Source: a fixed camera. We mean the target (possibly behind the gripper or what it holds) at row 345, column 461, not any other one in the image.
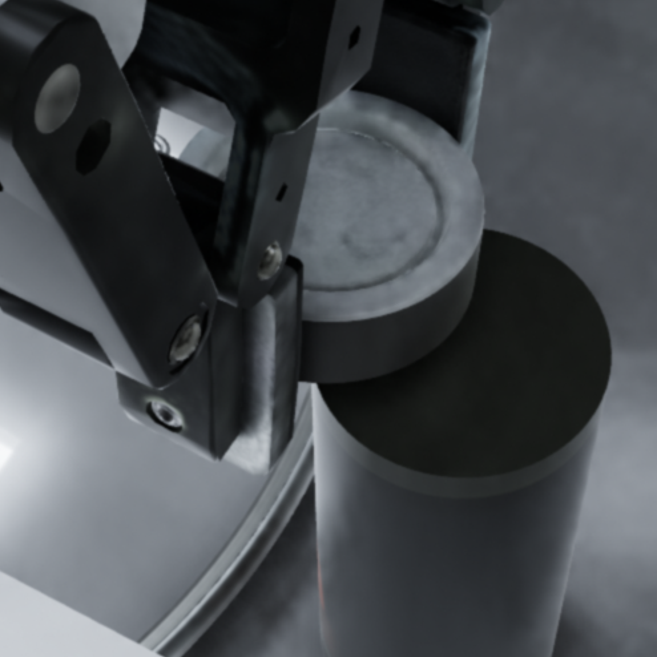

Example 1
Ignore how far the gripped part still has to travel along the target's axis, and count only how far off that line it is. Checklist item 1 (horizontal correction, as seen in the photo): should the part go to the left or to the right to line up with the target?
Right
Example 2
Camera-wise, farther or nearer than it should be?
Farther
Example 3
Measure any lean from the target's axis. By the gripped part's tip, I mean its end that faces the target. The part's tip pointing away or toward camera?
toward
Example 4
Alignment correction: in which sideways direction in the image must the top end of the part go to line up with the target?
Left
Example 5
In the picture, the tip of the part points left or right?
left
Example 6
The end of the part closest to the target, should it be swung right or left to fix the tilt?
It should be swung right.
